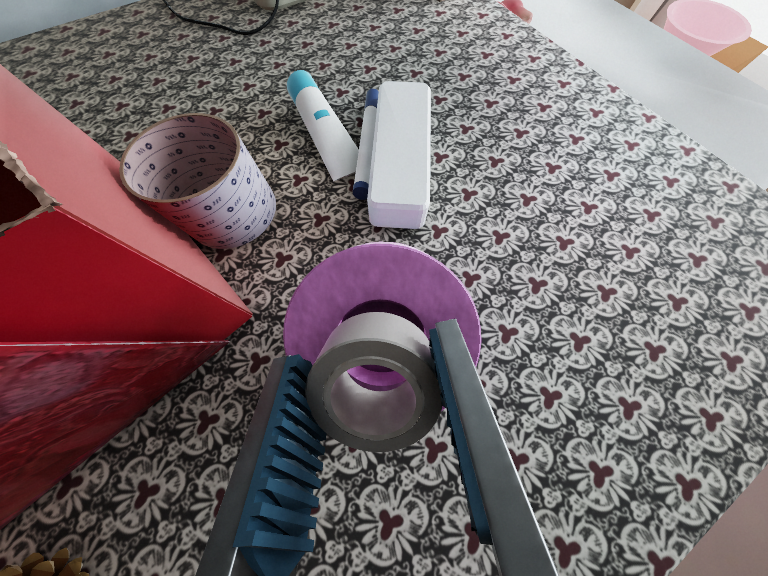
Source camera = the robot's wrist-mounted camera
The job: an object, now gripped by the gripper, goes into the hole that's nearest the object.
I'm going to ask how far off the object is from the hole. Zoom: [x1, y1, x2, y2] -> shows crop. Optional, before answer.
[270, 230, 500, 460]
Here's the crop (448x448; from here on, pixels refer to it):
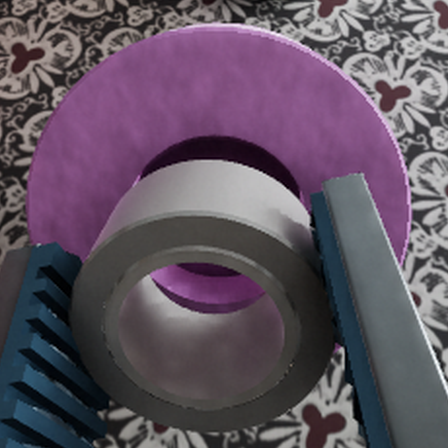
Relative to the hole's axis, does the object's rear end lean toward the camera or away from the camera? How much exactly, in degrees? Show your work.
Leading end at [211, 258]
10 mm back along its center line: [205, 294]
If it were straight, that would be at [207, 289]
The difference has a component of 5.3 px away from the camera
At about 5.52 px/mm, that's 5.3 / 5.52 = 1.0 mm
Its rear end leans asin(1.0 / 10) = 6° that way, so its leading end points toward the camera
=> 6° away
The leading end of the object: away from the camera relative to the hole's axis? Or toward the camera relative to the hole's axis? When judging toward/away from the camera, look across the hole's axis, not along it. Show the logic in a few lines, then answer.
Leading end at [211, 258], hole at [215, 222]
Gap along the axis ≈ 19.4 mm
Pushed straight in, it lands at [216, 214]
Its miss has a component of 7.9 px toward the camera
Scale that way ≈ 4.19 px/mm
Offset = 7.9 / 4.19 = 1.9 mm
=> Toward
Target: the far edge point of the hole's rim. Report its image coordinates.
[206, 303]
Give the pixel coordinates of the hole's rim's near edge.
[225, 135]
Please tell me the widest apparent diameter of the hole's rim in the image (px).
181
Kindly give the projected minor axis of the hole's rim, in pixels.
167
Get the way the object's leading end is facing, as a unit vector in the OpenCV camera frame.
[0.06, -0.30, 0.95]
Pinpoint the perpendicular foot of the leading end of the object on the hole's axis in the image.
[210, 268]
